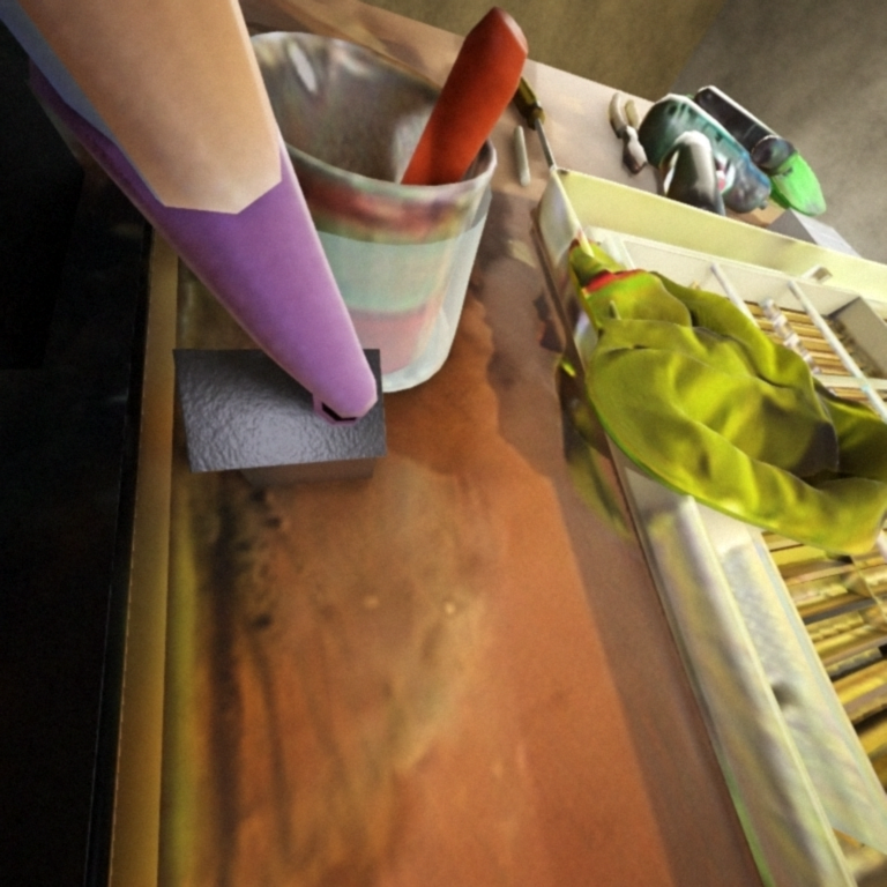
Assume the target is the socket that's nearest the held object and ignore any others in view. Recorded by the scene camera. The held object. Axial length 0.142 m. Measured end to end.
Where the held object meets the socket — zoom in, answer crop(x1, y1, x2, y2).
crop(220, 260, 430, 470)
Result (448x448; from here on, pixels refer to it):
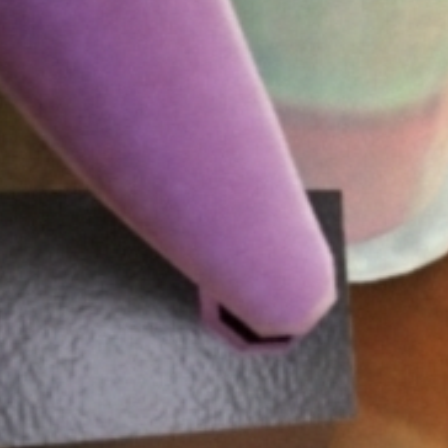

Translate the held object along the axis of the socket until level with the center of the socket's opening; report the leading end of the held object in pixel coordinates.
(281, 284)

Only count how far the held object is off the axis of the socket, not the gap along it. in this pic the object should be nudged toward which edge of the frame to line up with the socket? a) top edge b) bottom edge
b

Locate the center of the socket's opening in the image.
(258, 295)

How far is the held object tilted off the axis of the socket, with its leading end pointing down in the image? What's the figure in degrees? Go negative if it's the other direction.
13

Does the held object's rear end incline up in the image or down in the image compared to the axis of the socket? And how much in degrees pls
up, 13 degrees

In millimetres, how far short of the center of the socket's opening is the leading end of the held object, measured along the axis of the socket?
Hard to tell when looking along the axis: probably 0 to 10 mm. A side view would help.

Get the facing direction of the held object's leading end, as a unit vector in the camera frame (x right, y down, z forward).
[-0.08, 0.12, 0.99]

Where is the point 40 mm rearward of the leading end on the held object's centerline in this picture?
(137, 84)

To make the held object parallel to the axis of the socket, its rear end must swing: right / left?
right

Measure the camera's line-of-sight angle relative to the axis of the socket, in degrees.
3 degrees

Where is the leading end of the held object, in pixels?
(280, 283)
